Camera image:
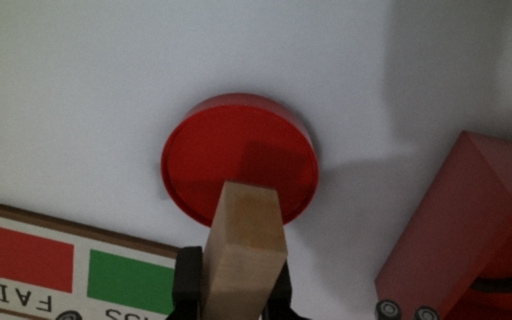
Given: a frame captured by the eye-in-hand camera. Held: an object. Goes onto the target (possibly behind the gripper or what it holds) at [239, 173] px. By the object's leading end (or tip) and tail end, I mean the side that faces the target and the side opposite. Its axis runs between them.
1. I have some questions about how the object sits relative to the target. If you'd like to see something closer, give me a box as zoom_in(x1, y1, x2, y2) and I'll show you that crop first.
zoom_in(110, 10, 420, 320)
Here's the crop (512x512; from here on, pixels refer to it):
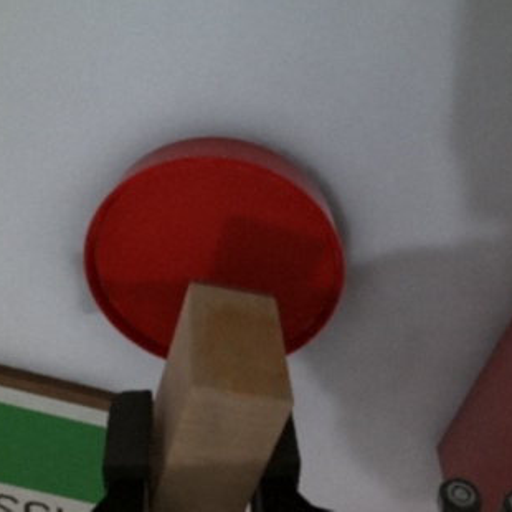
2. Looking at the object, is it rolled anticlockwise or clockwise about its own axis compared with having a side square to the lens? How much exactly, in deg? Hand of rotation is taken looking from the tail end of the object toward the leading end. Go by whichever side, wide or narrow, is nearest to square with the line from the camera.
16° clockwise
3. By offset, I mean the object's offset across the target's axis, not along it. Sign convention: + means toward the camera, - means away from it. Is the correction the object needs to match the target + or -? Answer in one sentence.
The correction is +.
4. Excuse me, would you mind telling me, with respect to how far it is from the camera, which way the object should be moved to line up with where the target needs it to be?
Nearer the camera
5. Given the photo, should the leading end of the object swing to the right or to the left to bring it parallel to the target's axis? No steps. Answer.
Right
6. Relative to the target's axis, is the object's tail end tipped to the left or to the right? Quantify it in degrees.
7° right
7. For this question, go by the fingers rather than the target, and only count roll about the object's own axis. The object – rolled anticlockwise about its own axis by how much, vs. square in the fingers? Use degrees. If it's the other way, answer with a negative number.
-13
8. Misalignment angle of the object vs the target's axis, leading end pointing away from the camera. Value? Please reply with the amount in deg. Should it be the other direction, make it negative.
2
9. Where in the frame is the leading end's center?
(204, 367)
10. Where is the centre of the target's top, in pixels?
(213, 270)
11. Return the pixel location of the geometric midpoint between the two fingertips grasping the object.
(200, 406)
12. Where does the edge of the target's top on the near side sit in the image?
(230, 161)
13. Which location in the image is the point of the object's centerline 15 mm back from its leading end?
(205, 422)
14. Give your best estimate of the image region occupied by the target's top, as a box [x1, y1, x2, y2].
[91, 159, 336, 360]
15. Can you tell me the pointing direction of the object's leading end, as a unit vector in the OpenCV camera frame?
[-0.07, -0.55, 0.83]
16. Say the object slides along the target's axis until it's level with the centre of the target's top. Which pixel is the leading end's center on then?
(216, 285)
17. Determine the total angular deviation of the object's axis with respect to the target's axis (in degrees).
8
